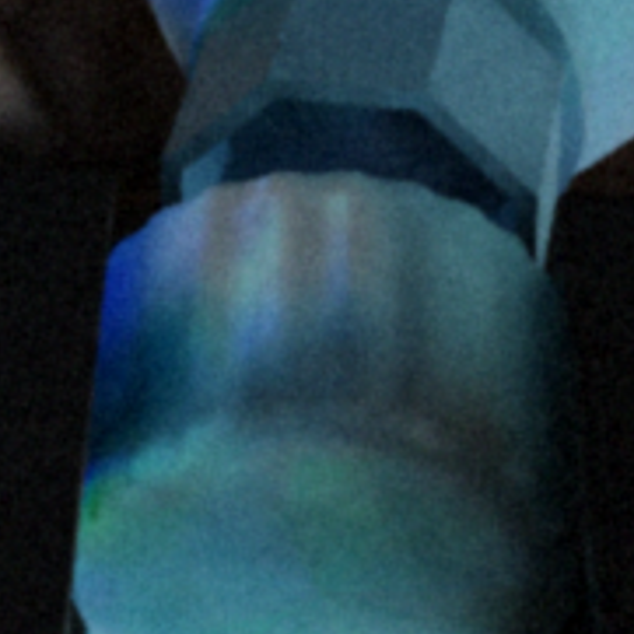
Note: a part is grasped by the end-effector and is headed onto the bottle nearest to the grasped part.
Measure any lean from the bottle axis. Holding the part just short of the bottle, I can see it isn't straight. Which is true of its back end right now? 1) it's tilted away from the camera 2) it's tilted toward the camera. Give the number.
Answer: 1
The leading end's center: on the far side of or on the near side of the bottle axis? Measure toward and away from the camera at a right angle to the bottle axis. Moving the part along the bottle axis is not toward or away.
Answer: far side
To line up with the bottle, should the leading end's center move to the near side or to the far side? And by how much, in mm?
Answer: 2 mm to the near side
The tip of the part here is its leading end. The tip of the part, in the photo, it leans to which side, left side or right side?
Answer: left
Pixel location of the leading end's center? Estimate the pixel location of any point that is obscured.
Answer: (322, 348)
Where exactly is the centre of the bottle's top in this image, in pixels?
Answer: (346, 244)
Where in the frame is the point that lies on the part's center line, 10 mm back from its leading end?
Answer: (320, 468)
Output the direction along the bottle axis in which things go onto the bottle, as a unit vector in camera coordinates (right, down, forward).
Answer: [0.20, -0.55, 0.81]
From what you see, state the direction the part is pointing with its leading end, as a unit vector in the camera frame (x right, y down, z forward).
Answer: [0.04, -0.68, 0.73]
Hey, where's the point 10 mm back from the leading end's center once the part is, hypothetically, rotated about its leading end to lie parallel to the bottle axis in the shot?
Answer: (295, 447)
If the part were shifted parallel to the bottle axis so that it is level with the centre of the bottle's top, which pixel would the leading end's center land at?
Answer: (345, 266)
